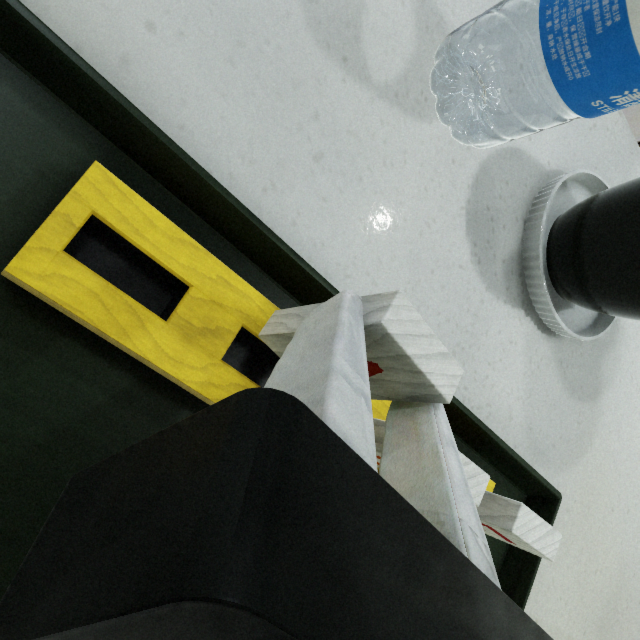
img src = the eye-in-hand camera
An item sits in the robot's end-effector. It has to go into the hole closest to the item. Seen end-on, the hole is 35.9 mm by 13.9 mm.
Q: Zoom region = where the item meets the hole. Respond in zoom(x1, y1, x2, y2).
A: zoom(150, 230, 500, 580)
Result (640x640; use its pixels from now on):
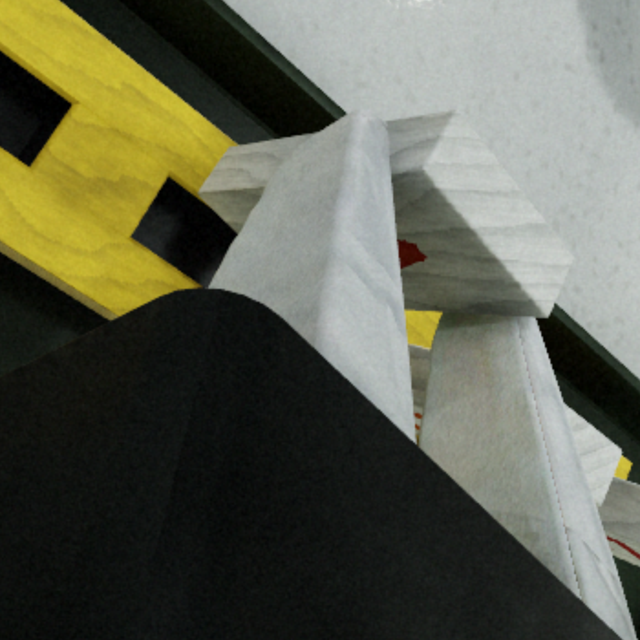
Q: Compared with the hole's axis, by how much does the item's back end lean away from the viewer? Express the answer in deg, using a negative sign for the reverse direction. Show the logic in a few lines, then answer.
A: If it were straight, the item would be seen about 33° from end-on
It's seen about 37° from end-on
Its back end leans 37 - 33 = 4° away from the viewer, so its leading end points toward the viewer
Answer: 4
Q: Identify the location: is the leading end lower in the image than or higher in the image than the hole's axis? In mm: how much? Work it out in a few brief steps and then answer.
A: Leading end at [270, 227], hole at [221, 256]
Gap along the axis ≈ 9.0 mm
Pushed straight in, it lands at [246, 224]
Its miss has a component of 34.5 px toward the top of the picture
Scale that way ≈ 5.14 px/mm
Offset = 34.5 / 5.14 = 6.7 mm
Answer: higher, 6.7 mm
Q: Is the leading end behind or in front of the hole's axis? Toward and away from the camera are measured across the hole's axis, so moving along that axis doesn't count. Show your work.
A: Leading end at [270, 227], hole at [221, 256]
Gap along the axis ≈ 9.0 mm
Pushed straight in, it lands at [246, 224]
Its miss has a component of 20.1 px away from the viewer
Scale that way ≈ 4.42 px/mm
Offset = 20.1 / 4.42 = 4.5 mm
Answer: behind
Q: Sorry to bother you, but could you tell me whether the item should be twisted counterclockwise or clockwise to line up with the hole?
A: Counterclockwise
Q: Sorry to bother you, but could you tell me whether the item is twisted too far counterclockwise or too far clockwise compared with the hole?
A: Clockwise
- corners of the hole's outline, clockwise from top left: [170, 172], [302, 272], [268, 333], [129, 238]
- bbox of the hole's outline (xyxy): [129, 172, 302, 333]
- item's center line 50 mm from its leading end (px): [474, 218]
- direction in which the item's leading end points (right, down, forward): [-0.64, 0.08, 0.77]
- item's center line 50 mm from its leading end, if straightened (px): [454, 249]
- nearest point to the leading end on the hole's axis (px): [244, 260]
